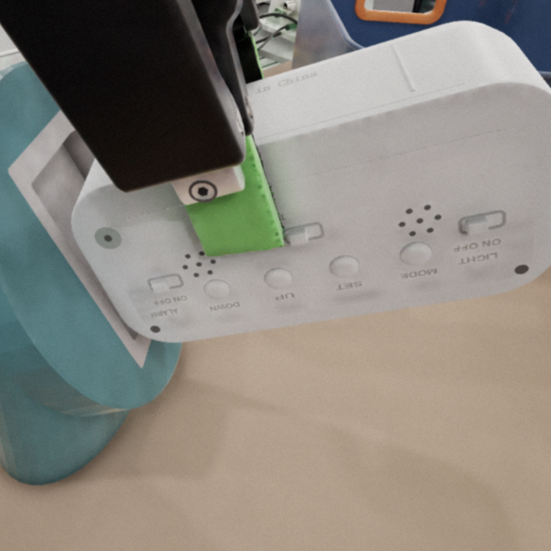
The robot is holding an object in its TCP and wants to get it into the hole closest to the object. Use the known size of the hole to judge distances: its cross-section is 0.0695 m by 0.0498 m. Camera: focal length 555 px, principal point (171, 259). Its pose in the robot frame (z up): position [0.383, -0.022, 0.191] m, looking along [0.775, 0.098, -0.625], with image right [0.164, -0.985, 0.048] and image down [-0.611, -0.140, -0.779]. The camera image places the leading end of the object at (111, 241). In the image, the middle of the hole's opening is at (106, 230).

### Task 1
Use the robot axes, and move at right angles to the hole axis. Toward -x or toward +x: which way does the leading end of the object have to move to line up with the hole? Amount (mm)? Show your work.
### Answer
Move toward the bottom of the picture ≈ -4.4 mm, along [-0.46, -0.44, -0.77]
Move further from the camera ≈ 3.4 mm, along [0.89, -0.22, -0.41]
x: -4.4 × -0.46 + 3.4 × 0.89 = 5.1 mm
Answer: +x, 5.1 mm

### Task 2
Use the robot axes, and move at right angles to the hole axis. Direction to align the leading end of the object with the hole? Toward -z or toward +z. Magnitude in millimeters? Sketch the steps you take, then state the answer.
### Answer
Move toward the bottom of the picture ≈ -4.4 mm, along [-0.46, -0.44, -0.77]
Move further from the camera ≈ 3.4 mm, along [0.89, -0.22, -0.41]
z: -4.4 × -0.77 + 3.4 × -0.41 = 2.0 mm
Answer: +z, 2.0 mm

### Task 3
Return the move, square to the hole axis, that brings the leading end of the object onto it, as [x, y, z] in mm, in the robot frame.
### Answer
[5.1, 1.2, 2.0]

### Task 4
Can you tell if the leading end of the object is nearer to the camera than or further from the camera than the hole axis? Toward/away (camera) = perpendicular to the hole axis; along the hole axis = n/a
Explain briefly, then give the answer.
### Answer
Leading end at (111, 241), hole at (106, 230)
Gap along the axis ≈ 2.1 mm
Pushed straight in, it lands at (106, 243)
Its miss has a component of 4.5 px nearer to the camera
Scale that way ≈ 1.3 px/mm
Offset = 4.5 / 1.3 = 3.5 mm
Answer: nearer

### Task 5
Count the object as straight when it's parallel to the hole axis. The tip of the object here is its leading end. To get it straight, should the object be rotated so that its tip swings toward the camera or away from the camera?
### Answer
Away from the camera

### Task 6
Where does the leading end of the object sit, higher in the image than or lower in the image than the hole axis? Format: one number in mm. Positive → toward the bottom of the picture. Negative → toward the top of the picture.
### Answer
4.4

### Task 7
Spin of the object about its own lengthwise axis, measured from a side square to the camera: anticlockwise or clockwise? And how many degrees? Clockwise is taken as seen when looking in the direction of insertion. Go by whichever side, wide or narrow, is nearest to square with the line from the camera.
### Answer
anticlockwise, 34°

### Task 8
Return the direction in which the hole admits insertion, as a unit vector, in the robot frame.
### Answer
[-0.01, 0.87, -0.50]

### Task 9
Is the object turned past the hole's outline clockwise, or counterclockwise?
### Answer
counterclockwise

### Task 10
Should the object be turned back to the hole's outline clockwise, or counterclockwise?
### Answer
clockwise

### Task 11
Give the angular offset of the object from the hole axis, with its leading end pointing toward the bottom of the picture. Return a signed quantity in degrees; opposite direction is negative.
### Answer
-5

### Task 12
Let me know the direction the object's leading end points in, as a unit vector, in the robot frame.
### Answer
[-0.01, 0.92, -0.40]

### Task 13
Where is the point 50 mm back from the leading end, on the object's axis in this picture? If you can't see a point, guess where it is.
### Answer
(244, 211)

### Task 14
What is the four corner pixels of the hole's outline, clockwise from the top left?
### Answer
(79, 122), (161, 263), (135, 343), (28, 183)

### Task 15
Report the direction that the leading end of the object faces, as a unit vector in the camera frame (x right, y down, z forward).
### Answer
[-0.92, 0.19, 0.33]

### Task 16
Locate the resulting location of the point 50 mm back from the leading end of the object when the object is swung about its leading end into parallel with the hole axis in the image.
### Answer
(238, 198)

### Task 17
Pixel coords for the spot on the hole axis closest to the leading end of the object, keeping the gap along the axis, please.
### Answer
(111, 229)
